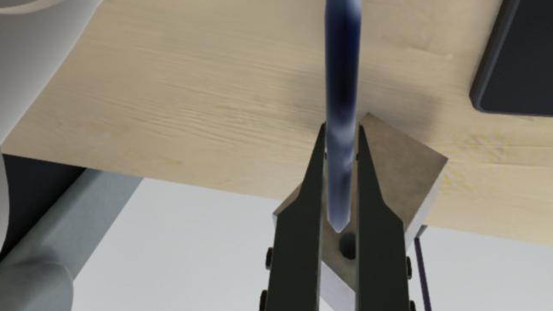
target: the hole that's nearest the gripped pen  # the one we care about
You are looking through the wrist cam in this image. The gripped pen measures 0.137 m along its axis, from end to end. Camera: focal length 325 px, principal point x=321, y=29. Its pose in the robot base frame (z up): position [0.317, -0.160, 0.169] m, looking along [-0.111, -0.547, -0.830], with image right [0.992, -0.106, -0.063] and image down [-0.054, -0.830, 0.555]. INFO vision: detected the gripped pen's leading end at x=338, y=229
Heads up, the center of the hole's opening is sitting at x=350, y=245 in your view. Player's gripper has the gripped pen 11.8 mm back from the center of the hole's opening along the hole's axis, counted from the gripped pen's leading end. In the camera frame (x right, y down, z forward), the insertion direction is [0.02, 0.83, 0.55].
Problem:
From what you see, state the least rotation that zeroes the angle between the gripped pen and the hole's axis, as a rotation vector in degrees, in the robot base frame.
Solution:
[1, 0, 0]
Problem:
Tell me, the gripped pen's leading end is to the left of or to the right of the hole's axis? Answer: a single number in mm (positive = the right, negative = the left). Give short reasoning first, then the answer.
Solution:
Leading end at x=338, y=229, hole at x=350, y=245
Gap along the axis ≈ 11.8 mm
Pushed straight in, it lands at x=338, y=240
Its miss has a component of 13.2 px to the left
Scale that way ≈ 1.95 px/mm
Offset = 13.2 / 1.95 = 6.8 mm
Answer: -6.8
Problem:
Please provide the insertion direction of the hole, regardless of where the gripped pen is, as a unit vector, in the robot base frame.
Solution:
[-0.09, -1.00, 0.00]
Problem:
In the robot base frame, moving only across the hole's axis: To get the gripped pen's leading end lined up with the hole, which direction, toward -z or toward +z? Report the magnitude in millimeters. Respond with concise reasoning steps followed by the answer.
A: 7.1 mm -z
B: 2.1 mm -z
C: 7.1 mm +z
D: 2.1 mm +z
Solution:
Move to the right ≈ 6.8 mm, along [0.99, -0.09, 0.05]
Move away from the viewer ≈ -1.8 mm, along [0.05, 0.00, -1.00]
z: 6.8 × 0.05 + -1.8 × -1.0 = 2.1 mm
Answer: D
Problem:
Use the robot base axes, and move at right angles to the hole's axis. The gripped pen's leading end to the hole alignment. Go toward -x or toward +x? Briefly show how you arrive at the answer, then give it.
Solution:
Move to the right ≈ 6.8 mm, along [0.99, -0.09, 0.05]
Move away from the viewer ≈ -1.8 mm, along [0.05, 0.00, -1.00]
x: 6.8 × 0.99 + -1.8 × 0.05 = 6.6 mm
Answer: +x
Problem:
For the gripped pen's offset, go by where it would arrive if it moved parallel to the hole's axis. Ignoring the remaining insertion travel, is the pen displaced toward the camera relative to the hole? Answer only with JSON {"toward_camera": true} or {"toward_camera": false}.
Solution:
{"toward_camera": false}
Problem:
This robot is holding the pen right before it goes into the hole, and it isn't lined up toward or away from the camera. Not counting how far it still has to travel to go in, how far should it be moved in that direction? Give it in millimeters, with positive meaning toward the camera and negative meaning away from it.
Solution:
+1.8 mm
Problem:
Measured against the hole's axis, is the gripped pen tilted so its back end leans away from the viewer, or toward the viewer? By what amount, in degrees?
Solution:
away, 1°
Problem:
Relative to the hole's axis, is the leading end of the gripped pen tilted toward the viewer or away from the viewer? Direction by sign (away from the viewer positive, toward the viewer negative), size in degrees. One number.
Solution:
-1
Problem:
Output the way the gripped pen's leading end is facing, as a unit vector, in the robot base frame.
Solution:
[-0.09, -1.00, 0.01]
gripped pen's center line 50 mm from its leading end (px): x=339, y=169
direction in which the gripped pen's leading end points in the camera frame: [0.02, 0.84, 0.55]
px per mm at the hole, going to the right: 2.0
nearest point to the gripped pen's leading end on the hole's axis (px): x=351, y=234
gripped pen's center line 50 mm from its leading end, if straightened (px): x=339, y=170
